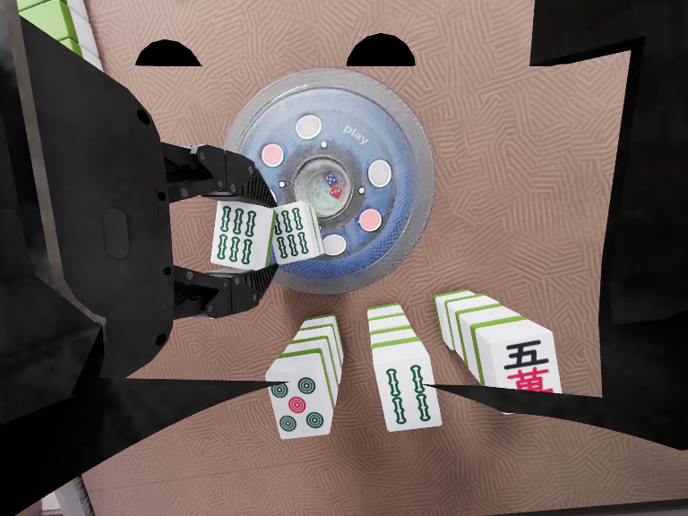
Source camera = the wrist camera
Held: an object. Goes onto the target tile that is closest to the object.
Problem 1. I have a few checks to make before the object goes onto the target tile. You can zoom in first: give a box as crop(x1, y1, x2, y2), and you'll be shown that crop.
crop(150, 150, 350, 350)
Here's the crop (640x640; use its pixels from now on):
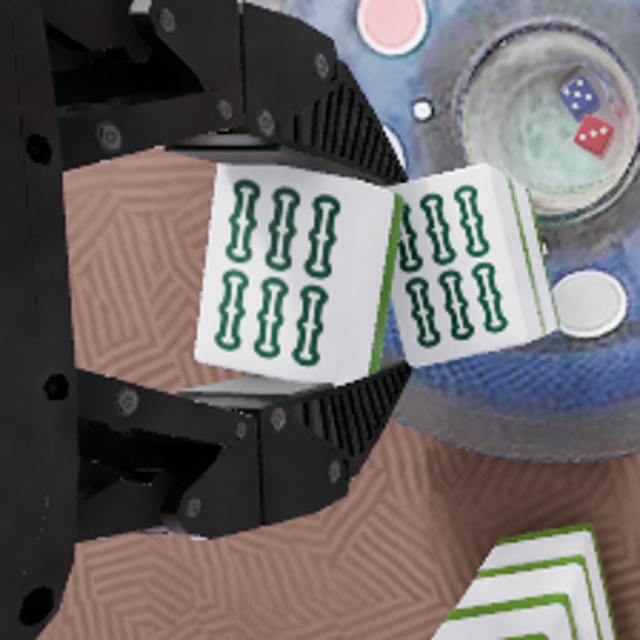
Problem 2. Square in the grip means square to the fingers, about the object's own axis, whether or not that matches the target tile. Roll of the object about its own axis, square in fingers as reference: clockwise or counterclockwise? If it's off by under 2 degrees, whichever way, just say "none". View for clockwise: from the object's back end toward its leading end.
clockwise
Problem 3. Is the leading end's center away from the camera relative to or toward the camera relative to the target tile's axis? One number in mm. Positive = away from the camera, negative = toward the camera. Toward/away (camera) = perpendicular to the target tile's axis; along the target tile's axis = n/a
31.4
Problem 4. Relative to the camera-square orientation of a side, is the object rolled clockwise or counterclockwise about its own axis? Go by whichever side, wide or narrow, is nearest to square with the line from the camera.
clockwise
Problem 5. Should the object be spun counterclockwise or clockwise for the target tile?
Counterclockwise
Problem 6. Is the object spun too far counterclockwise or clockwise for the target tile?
Clockwise
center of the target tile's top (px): (446, 267)
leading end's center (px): (329, 274)
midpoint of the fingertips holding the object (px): (371, 276)
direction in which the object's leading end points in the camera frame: [0.06, -0.10, 0.99]
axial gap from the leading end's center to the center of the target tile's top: 3.0 mm
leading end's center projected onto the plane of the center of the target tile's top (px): (335, 274)
